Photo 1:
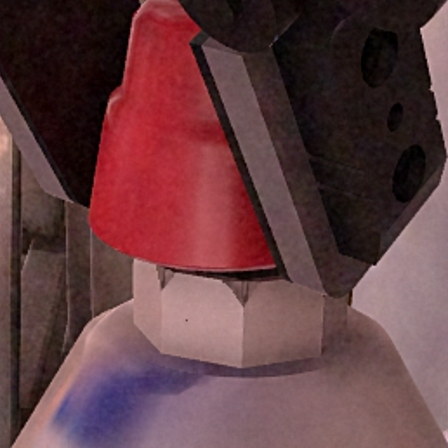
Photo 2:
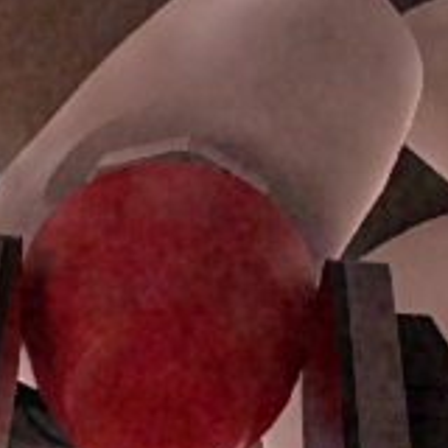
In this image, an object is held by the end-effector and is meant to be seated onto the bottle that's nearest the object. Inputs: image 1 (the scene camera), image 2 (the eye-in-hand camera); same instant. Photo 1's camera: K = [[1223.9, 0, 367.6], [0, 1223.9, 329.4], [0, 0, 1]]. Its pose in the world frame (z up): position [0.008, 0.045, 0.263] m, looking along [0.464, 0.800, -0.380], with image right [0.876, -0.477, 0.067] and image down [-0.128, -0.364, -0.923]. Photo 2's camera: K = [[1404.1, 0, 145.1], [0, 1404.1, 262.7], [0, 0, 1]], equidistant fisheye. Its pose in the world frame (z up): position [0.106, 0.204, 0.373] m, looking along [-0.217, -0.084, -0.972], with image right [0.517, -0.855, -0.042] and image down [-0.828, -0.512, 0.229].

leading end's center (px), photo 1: (227, 219)
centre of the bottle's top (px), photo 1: (243, 245)
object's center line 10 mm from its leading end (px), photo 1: (225, 145)
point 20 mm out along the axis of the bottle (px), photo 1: (247, 96)
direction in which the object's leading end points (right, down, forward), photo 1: [-0.03, 0.89, 0.45]
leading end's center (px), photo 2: (167, 305)
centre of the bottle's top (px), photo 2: (168, 264)
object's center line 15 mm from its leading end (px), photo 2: (165, 353)
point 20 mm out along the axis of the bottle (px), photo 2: (164, 308)
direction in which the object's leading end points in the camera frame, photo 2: [0.03, -0.31, 0.95]
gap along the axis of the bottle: 4.5 mm
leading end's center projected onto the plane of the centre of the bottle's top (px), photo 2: (168, 295)
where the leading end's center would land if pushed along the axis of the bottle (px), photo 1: (226, 252)
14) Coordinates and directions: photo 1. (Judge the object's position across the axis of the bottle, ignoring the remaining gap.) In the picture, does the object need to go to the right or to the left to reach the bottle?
It needs to go to the right.
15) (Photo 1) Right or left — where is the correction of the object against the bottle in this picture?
Right
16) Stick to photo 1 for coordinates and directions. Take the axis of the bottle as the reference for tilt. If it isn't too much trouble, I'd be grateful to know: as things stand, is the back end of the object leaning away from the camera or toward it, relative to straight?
Toward
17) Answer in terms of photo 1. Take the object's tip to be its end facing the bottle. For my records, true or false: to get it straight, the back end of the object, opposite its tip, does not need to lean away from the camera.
False
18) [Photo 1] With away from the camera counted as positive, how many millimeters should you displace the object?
3.1 mm
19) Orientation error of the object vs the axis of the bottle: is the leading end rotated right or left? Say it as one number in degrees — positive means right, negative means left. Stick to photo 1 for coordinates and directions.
2.5
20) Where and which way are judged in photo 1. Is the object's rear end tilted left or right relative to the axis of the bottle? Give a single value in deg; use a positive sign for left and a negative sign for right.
2.5
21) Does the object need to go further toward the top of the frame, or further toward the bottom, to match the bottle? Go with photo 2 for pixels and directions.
Further toward the top
